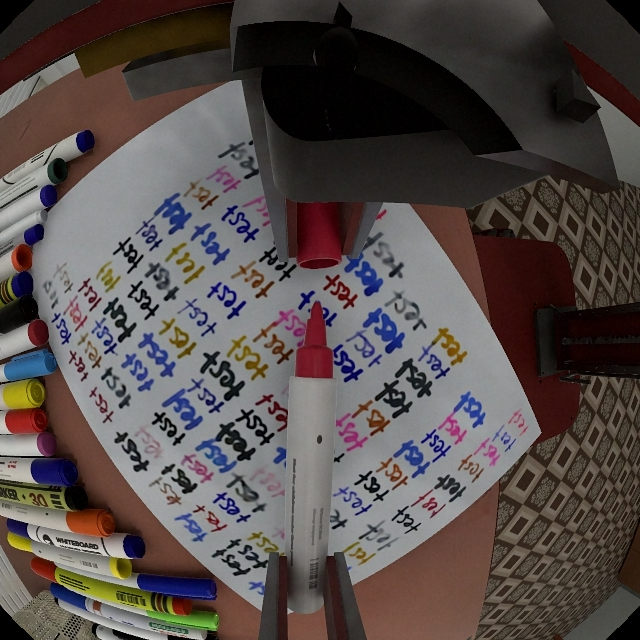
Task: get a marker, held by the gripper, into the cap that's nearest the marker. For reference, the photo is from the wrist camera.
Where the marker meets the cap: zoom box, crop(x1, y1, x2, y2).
crop(270, 240, 410, 380)
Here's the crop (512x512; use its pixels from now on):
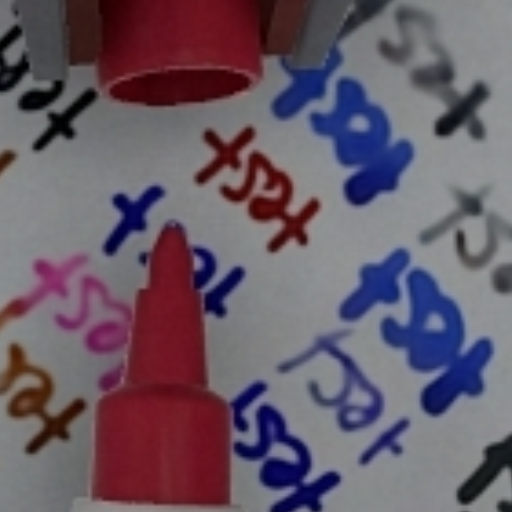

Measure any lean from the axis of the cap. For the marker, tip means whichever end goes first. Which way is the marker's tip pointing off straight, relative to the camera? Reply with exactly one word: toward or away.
away

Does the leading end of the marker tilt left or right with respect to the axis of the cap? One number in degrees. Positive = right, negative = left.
7
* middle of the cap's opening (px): x=180, y=87
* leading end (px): x=173, y=223
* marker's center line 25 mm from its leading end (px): x=160, y=483
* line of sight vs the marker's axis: 77°
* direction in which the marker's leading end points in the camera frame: [0.05, -0.99, 0.16]
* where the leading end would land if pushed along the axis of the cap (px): x=163, y=92
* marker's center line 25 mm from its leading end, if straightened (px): x=191, y=480
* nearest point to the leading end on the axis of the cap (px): x=190, y=220
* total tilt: 9°
